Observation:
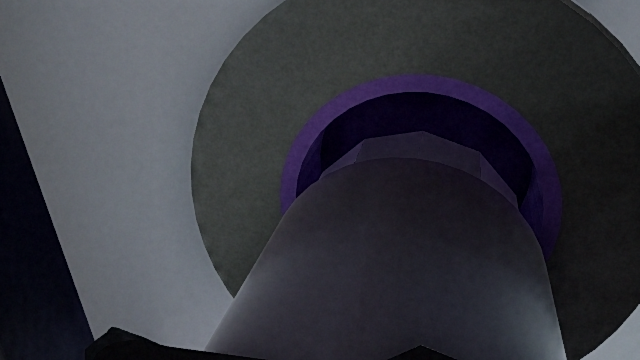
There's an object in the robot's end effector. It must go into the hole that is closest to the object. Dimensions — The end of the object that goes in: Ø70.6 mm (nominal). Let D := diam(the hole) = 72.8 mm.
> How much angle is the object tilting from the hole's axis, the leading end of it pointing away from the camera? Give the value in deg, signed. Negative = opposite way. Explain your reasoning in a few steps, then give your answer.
If it were straight, the object would be seen about 27° from end-on
It's seen about 28° from end-on
Its tail end leans 28 - 27 = 1° further from the camera, so its leading end points nearer to the camera
Answer: -1
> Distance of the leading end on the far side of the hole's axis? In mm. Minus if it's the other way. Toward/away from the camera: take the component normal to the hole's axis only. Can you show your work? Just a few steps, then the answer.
Leading end at (411, 232), hole at (414, 209)
Gap along the axis ≈ 3.0 mm
Pushed straight in, it lands at (412, 228)
Its miss has a component of 18.2 px further from the camera
Scale that way ≈ 2.99 px/mm
Offset = 18.2 / 2.99 = 6.1 mm
Answer: 6.1
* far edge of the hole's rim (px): (396, 311)
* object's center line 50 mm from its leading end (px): (394, 332)
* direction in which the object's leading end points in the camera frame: [0.21, -0.38, 0.90]
